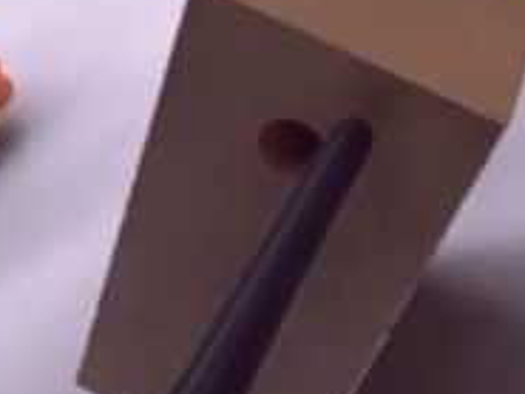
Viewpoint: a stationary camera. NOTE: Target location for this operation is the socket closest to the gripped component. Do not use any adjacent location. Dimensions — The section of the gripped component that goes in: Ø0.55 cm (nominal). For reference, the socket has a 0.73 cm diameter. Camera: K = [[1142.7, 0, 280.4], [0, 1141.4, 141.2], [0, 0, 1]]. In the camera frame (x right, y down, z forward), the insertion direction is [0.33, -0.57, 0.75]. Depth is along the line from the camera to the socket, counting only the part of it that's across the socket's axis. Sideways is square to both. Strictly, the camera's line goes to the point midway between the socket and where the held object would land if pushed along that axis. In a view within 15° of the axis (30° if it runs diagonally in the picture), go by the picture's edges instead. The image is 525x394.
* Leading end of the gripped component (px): (358, 126)
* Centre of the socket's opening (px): (291, 147)
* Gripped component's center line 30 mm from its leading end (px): (233, 353)
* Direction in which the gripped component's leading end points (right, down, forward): [0.38, -0.61, 0.70]
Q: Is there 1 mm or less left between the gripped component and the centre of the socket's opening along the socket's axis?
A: Yes
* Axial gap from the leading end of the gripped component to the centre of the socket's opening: 0.8 mm
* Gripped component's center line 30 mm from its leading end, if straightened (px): (251, 341)
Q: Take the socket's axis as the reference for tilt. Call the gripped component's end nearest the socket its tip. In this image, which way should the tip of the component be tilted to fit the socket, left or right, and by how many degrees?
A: Left, 2 degrees
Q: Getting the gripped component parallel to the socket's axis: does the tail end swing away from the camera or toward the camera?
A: Toward
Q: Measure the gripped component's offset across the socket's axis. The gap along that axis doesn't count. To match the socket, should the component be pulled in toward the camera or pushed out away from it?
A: Pushed out
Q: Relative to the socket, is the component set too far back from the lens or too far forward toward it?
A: Too far forward toward the lens, 7.2 mm.
